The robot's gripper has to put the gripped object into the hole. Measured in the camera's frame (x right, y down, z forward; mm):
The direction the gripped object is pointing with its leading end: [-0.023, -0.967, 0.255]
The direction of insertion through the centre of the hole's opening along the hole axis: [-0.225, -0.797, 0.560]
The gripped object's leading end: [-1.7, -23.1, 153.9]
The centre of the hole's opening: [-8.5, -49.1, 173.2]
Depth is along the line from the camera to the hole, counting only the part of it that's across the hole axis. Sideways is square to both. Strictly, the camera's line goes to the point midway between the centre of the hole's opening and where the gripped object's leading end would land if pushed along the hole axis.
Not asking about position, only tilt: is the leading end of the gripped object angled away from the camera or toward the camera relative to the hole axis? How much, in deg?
18 deg toward
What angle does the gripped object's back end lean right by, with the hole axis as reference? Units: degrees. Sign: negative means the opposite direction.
-15
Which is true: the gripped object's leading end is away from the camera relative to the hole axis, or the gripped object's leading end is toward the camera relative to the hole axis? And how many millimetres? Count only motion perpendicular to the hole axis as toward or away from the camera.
1 mm toward
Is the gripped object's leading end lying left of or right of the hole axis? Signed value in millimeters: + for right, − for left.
0
